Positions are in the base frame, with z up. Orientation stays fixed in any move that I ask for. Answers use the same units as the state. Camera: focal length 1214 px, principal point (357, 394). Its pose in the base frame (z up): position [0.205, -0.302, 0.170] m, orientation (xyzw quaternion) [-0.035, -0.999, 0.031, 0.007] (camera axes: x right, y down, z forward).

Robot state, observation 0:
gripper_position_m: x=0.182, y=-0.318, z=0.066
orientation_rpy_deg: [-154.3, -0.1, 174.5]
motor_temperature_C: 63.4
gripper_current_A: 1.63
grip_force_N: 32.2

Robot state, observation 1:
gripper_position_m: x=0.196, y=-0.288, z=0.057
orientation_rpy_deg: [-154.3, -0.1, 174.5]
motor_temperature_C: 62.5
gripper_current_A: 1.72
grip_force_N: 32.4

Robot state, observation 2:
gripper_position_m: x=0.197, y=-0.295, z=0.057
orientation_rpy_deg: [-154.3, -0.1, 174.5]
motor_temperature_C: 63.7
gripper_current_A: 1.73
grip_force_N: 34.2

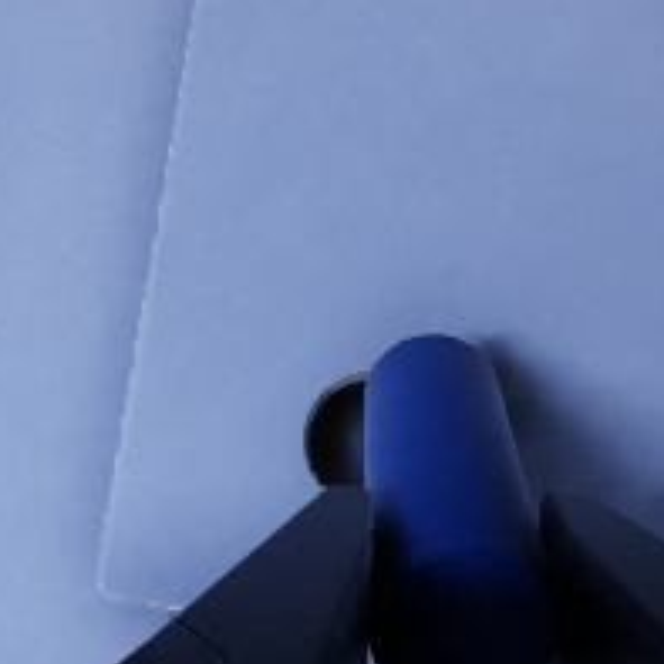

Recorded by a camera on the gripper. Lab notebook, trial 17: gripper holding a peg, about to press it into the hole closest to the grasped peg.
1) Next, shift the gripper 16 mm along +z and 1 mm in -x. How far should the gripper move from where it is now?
x=-0.001, y=0.000, z=0.016
